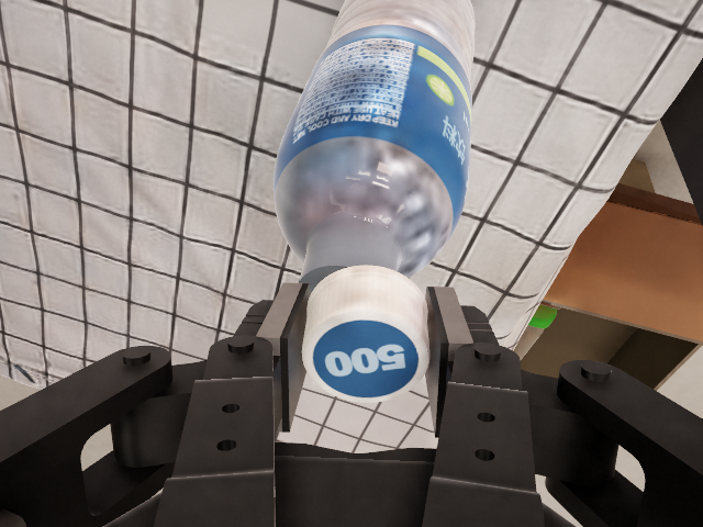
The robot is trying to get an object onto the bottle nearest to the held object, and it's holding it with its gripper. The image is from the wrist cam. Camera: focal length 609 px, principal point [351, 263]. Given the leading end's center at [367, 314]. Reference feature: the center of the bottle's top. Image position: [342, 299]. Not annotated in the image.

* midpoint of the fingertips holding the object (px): [367, 329]
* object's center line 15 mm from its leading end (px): [365, 354]
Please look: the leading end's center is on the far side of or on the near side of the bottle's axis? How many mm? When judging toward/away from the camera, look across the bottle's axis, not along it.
near side, 3.2 mm
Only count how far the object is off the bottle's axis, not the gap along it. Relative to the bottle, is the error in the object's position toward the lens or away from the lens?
Toward the lens
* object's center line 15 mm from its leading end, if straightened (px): [358, 360]
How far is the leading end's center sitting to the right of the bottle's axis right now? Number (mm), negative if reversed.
7.3
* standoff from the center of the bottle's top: 6.1 mm
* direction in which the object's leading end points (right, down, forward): [0.04, -0.56, 0.82]
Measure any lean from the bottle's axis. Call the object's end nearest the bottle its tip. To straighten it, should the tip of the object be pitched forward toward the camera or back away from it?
The tip should be pitched forward toward the camera.
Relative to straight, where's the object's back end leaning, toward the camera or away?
It's leaning toward the camera.
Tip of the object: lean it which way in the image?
Right
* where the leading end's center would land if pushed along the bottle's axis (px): [370, 297]
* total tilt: 11.0°
